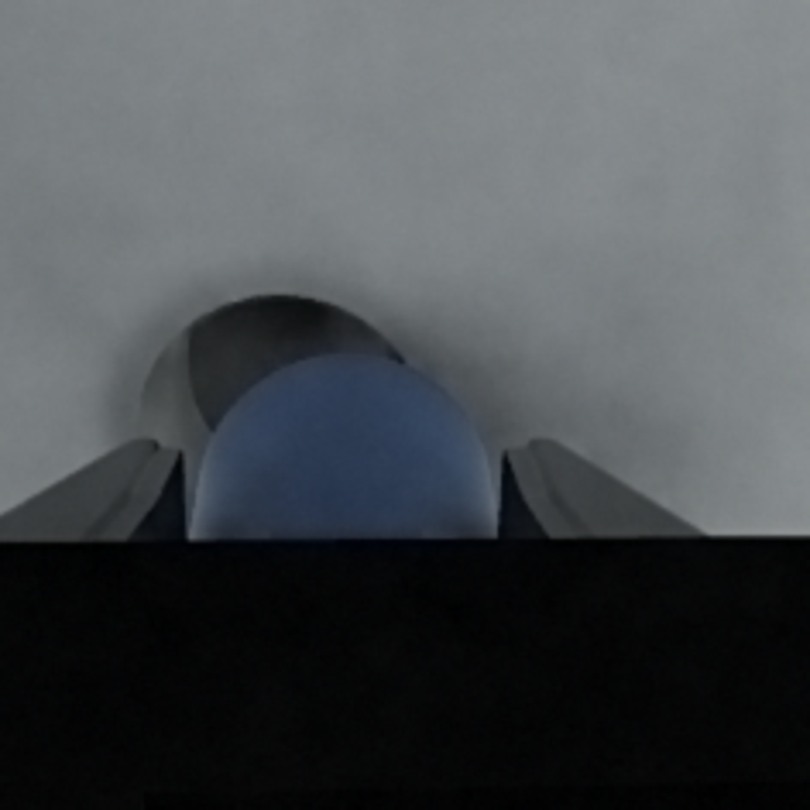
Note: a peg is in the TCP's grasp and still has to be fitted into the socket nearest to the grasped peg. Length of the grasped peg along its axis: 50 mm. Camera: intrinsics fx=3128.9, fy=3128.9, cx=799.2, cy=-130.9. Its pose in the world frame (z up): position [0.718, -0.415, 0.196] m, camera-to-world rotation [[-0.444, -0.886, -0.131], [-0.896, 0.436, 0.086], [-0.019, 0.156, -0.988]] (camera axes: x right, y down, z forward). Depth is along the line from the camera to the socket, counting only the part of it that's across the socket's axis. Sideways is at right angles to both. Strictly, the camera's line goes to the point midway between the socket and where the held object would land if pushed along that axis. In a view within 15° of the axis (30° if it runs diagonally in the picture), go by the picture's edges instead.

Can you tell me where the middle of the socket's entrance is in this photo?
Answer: (282, 437)
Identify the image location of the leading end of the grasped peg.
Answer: (345, 493)
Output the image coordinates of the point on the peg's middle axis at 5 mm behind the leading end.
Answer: (344, 518)
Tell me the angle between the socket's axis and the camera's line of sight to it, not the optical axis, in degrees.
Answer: 22°
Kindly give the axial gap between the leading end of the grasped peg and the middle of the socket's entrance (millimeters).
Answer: 8 mm
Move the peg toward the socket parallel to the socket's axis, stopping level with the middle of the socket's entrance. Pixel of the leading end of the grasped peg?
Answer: (369, 442)
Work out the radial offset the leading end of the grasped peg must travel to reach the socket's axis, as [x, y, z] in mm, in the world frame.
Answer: [2.5, 4.4, 0.0]
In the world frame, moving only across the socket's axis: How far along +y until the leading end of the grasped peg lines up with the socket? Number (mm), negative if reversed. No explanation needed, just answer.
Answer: 4
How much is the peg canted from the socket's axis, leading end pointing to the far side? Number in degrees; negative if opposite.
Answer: 8
